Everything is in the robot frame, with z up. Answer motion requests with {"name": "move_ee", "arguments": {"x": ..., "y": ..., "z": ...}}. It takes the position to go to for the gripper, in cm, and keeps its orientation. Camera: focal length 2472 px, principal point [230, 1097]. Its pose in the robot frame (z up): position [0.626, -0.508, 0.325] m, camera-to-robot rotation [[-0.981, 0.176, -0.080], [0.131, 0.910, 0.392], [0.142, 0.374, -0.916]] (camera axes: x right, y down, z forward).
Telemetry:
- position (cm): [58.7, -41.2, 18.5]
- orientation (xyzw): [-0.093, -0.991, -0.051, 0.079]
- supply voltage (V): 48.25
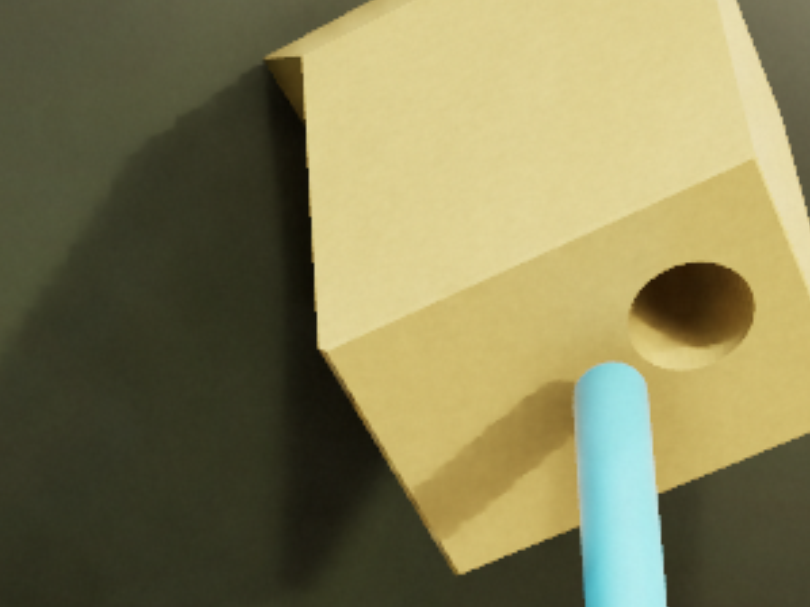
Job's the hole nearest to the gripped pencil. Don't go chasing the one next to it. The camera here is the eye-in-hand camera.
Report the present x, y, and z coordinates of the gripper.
[58.7, -41.2, 18.5]
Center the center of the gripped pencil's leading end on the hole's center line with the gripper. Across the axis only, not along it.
{"name": "move_ee", "arguments": {"x": 57.9, "y": -41.6, "z": 18.9}}
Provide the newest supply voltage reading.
48.25 V
